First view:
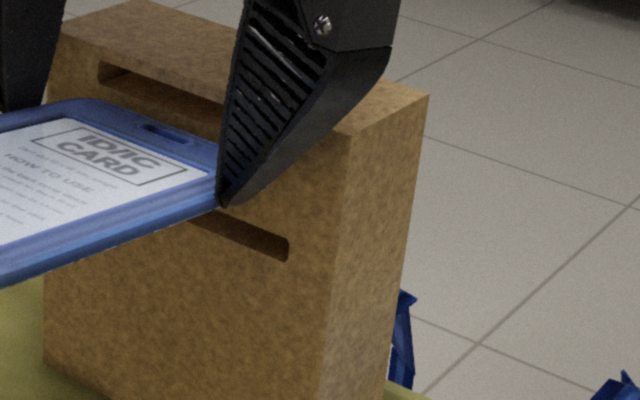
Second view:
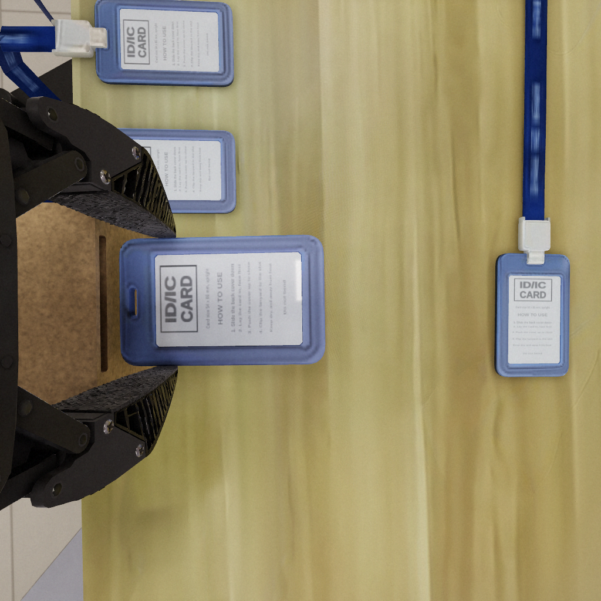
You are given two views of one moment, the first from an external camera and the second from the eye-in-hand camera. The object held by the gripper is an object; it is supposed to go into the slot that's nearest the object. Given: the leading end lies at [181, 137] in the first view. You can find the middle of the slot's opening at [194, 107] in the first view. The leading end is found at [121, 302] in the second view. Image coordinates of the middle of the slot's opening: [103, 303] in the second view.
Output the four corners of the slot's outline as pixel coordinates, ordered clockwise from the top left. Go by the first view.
[98, 59], [301, 133], [298, 159], [97, 83]
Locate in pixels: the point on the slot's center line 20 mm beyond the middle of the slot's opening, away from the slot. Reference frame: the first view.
[148, 127]
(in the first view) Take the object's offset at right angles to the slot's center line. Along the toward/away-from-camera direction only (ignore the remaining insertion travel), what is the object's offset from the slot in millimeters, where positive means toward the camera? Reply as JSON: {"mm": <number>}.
{"mm": -4}
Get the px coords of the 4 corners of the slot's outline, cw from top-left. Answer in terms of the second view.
[99, 234], [105, 236], [107, 370], [100, 373]
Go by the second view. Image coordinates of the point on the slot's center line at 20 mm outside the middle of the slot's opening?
[143, 303]
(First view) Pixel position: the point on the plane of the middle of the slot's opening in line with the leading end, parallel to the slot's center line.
[194, 131]
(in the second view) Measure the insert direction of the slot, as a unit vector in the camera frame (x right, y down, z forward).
[-1.00, 0.01, -0.08]
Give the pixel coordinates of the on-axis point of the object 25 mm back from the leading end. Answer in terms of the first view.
[122, 154]
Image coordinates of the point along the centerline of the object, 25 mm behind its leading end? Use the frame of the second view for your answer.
[166, 301]
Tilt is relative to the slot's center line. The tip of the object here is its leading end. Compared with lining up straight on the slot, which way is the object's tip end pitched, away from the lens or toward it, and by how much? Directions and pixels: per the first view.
Away from the lens, 4°
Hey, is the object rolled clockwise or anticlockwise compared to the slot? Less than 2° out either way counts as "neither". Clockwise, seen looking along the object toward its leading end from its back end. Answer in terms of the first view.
neither
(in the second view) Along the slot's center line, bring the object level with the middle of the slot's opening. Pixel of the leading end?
[110, 302]
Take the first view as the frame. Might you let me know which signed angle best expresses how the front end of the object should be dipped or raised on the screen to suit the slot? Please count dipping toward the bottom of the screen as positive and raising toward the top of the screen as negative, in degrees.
-5°
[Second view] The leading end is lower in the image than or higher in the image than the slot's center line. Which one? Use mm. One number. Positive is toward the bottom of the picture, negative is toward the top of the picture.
0
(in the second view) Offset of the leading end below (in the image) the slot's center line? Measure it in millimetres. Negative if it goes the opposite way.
0
